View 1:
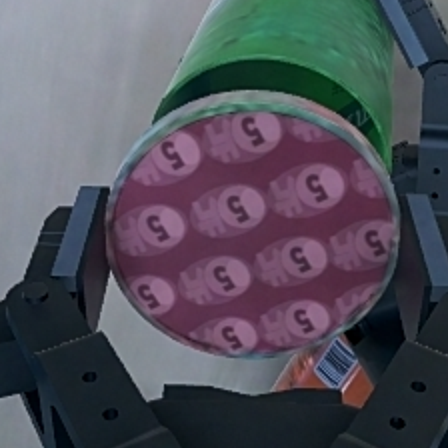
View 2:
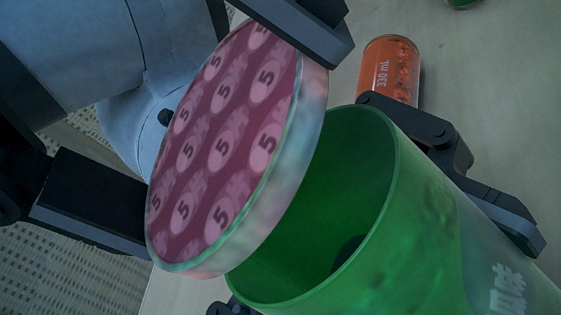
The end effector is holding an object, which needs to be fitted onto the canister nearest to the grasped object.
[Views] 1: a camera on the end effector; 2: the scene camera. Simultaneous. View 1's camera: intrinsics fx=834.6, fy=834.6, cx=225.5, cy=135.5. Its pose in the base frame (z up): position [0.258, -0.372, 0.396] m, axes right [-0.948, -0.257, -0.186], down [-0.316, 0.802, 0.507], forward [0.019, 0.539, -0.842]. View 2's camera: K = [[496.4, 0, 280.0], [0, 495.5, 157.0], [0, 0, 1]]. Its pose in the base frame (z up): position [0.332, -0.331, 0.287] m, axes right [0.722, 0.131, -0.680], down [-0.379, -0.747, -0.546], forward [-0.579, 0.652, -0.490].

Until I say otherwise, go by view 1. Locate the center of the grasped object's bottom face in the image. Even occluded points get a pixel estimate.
(251, 223)

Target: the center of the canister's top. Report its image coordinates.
(266, 166)

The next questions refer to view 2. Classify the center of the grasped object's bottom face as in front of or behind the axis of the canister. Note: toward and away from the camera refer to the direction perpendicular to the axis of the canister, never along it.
Behind

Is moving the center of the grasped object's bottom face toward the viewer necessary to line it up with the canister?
Yes

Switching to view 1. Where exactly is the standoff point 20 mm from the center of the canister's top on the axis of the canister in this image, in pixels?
(254, 209)

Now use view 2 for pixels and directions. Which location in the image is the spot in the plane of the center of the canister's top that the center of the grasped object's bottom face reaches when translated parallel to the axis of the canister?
(299, 194)

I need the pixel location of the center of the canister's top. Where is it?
(299, 196)

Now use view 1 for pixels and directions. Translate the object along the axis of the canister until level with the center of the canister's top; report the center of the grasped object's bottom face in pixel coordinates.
(266, 169)

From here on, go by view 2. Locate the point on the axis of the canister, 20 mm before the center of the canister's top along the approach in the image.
(250, 158)

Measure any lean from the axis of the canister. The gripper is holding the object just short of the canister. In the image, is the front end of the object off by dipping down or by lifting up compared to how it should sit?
up

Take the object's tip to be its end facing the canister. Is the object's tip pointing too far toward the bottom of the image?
No

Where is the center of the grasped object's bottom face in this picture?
(236, 146)

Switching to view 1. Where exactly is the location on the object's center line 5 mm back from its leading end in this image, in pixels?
(251, 234)

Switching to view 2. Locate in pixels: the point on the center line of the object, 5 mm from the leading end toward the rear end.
(220, 138)
